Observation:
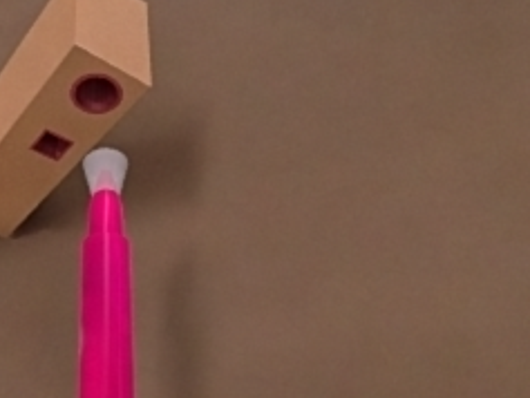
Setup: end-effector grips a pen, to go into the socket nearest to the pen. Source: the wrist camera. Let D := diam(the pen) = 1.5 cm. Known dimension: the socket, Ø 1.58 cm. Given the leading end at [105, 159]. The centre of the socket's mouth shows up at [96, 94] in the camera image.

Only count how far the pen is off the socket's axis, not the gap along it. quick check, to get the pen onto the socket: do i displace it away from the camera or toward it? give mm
away from the camera, 1.6 mm
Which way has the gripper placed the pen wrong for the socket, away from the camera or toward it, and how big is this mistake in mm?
Toward the camera, 1.6 mm.
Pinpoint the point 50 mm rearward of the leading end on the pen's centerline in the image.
[106, 287]
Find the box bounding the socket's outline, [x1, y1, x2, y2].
[74, 77, 117, 110]
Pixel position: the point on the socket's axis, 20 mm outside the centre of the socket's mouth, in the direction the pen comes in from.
[96, 134]
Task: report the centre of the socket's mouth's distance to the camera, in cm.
24.0 cm
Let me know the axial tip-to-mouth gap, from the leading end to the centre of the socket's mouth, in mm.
33.5 mm
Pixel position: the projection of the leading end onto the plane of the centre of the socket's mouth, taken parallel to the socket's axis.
[105, 90]
